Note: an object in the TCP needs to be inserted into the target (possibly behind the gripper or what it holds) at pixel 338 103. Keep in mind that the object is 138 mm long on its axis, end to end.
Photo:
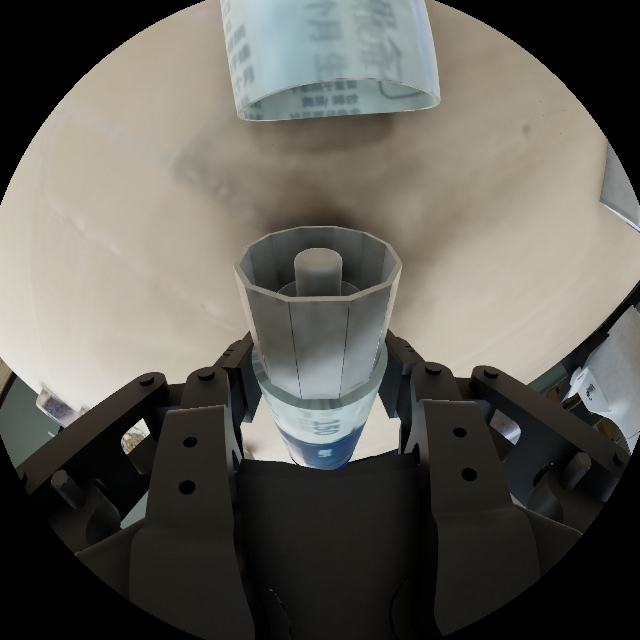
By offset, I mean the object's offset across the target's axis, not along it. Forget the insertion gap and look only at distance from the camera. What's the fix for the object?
Move it away from the camera.
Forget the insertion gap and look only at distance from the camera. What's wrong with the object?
Too close to the camera.
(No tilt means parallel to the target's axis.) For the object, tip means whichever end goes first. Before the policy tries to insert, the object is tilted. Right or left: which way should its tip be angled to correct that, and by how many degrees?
Left, 6 degrees
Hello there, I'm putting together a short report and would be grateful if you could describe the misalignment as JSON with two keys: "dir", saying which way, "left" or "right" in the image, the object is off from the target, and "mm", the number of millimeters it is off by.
{"dir": "left", "mm": 9.0}
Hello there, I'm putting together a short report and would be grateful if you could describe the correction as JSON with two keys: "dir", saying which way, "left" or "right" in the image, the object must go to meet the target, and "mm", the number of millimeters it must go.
{"dir": "right", "mm": 9.0}
